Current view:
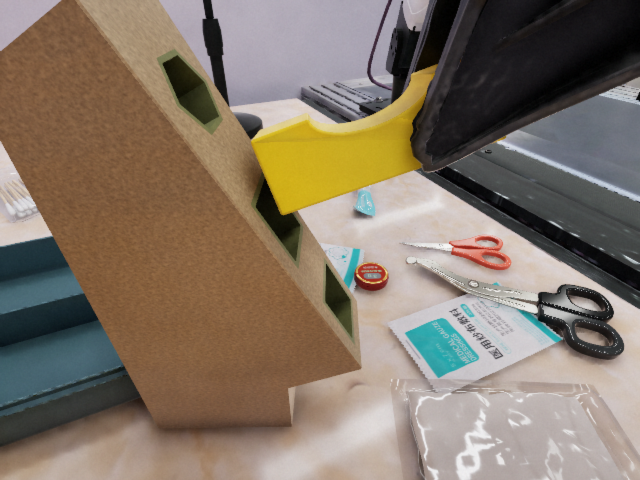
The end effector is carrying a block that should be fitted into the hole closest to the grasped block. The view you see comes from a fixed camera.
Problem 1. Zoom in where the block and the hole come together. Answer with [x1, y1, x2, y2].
[40, 0, 390, 350]
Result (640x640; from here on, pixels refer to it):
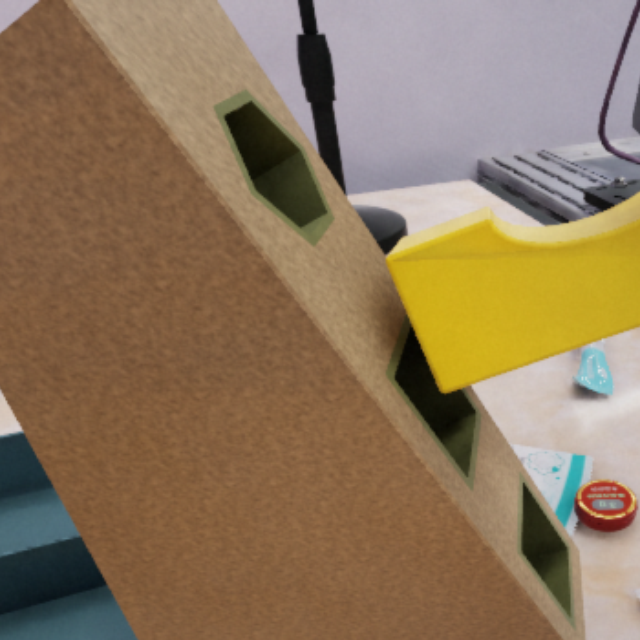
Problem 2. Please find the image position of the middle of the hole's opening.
(440, 397)
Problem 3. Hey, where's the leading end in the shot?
(419, 314)
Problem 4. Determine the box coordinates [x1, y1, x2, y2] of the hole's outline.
[393, 318, 476, 479]
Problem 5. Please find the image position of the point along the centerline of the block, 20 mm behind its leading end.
(517, 278)
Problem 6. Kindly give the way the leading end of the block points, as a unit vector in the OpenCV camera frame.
[-0.94, 0.32, 0.10]
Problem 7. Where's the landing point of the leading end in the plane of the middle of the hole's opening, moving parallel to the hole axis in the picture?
(393, 326)
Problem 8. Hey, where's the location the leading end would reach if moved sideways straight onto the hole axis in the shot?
(465, 386)
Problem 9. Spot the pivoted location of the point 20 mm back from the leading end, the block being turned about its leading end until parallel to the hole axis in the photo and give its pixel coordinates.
(511, 269)
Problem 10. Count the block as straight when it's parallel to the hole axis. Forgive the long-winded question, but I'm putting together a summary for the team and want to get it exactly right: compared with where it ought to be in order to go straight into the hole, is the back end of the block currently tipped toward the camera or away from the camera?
Away
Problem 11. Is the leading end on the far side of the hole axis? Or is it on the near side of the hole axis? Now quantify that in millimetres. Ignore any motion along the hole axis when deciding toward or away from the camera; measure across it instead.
6 mm to the near side
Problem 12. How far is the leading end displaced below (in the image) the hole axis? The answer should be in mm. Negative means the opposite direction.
-17
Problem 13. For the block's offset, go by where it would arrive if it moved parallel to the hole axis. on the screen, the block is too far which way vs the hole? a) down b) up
b
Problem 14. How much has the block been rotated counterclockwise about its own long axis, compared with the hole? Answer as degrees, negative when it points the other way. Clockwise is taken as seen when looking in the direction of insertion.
-10
